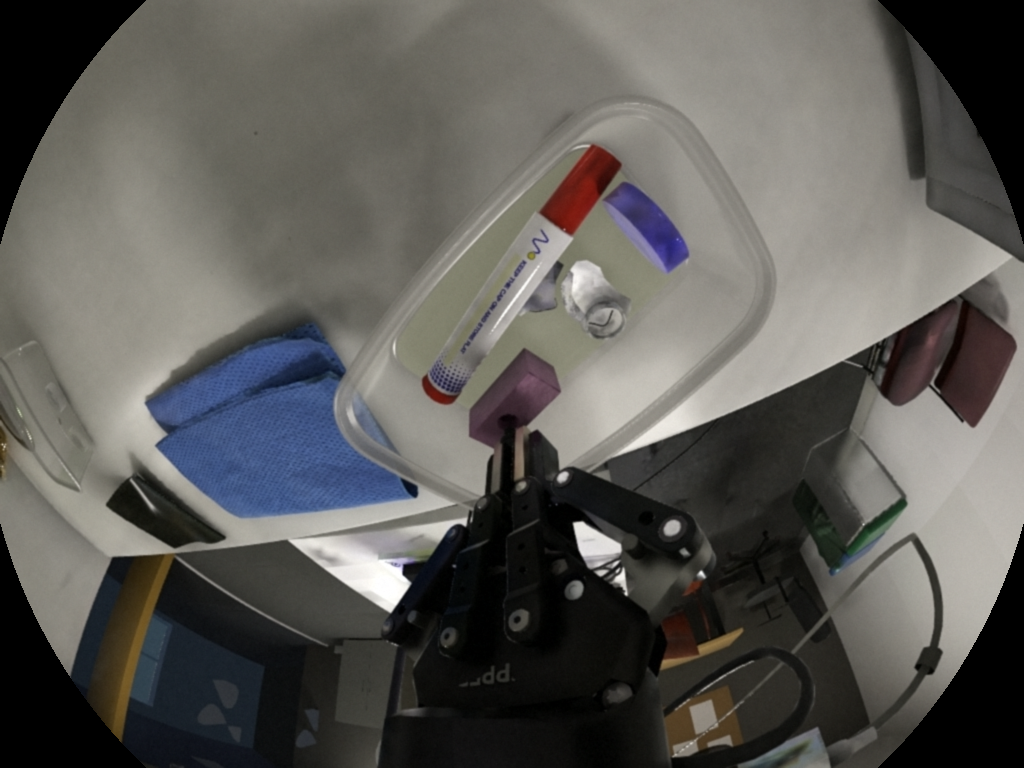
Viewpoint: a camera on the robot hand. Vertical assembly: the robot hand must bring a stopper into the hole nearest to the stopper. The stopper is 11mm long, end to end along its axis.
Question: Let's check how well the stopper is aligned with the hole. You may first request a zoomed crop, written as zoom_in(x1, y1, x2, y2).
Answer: zoom_in(450, 370, 550, 470)
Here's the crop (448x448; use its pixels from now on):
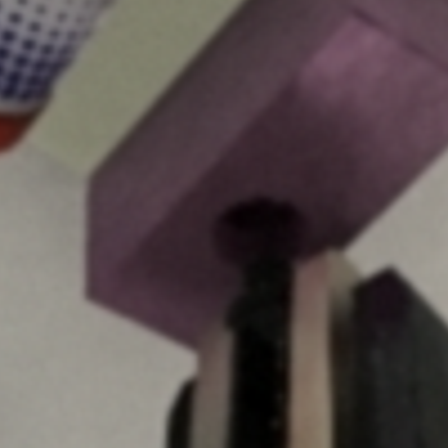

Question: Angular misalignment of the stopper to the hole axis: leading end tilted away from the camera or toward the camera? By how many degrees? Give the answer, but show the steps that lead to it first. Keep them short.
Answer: Leading end at (266, 270)
10 mm back along its center line: (274, 330)
If it were straight, that would be at (273, 334)
The difference has a component of 3.7 px toward the camera
At about 6.55 px/mm, that's 3.7 / 6.55 = 0.6 mm
Its back end leans asin(0.6 / 10) = 3° that way, so its leading end points away from the camera
Answer: Away, 3 degrees

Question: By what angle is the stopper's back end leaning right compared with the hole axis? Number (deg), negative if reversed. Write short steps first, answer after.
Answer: Leading end at (266, 270)
10 mm back along its center line: (274, 330)
If it were straight, that would be at (273, 334)
The difference has a component of 1.6 px right
At about 9.38 px/mm, that's 1.6 / 9.38 = 0.2 mm
Its back end leans asin(0.2 / 10) = 1° that way, so its leading end points left
Answer: 1

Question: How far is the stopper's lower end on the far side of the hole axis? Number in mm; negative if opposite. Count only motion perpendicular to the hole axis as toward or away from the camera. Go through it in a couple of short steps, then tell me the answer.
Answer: Leading end at (266, 270), hole at (260, 235)
Gap along the axis ≈ 2.0 mm
Pushed straight in, it lands at (265, 258)
Its miss has a component of 23.4 px away from the camera
Scale that way ≈ 6.61 px/mm
Offset = 23.4 / 6.61 = 3.5 mm
Answer: 3.5

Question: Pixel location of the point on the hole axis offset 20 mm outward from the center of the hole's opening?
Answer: (273, 366)
